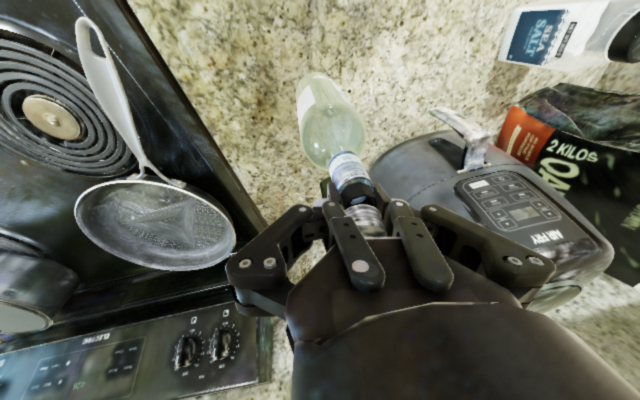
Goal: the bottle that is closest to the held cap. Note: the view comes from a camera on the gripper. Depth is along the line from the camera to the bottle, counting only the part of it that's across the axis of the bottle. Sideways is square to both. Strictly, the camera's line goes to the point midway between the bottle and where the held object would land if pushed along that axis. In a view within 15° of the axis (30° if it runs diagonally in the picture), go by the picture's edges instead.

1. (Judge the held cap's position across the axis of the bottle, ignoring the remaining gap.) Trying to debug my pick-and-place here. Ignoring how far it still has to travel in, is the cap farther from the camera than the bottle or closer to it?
Farther

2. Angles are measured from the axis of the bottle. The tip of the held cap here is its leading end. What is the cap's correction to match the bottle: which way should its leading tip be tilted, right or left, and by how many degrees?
Left, 6 degrees

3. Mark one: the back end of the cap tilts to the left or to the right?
left

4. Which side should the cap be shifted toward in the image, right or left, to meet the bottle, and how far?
Right, 3.9 mm

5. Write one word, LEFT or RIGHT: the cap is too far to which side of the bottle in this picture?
LEFT
